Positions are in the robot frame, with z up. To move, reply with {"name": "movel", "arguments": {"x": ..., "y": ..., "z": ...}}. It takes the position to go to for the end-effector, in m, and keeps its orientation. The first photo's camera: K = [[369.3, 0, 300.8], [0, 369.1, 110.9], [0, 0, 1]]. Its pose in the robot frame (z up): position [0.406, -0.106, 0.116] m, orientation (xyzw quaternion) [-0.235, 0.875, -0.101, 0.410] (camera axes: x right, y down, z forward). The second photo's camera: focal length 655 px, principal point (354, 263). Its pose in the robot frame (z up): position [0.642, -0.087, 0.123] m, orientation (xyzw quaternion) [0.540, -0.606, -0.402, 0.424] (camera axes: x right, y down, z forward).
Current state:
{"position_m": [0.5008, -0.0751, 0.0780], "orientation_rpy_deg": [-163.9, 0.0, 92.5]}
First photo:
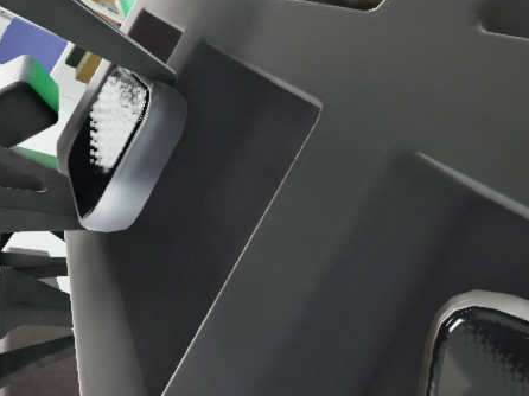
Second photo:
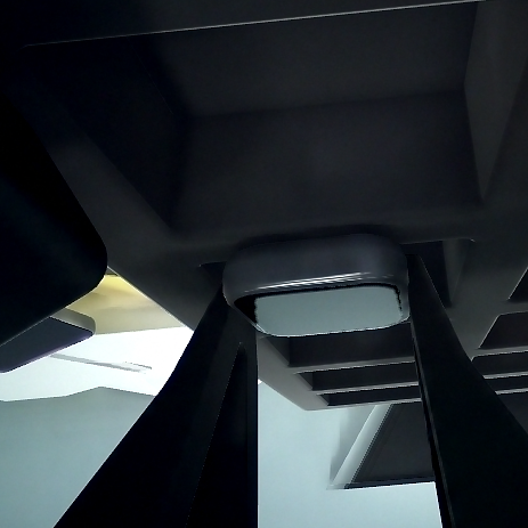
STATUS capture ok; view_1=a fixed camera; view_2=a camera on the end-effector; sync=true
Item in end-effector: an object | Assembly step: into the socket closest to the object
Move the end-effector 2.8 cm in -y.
{"name": "movel", "arguments": {"x": 0.5008, "y": -0.1031, "z": 0.0780}}
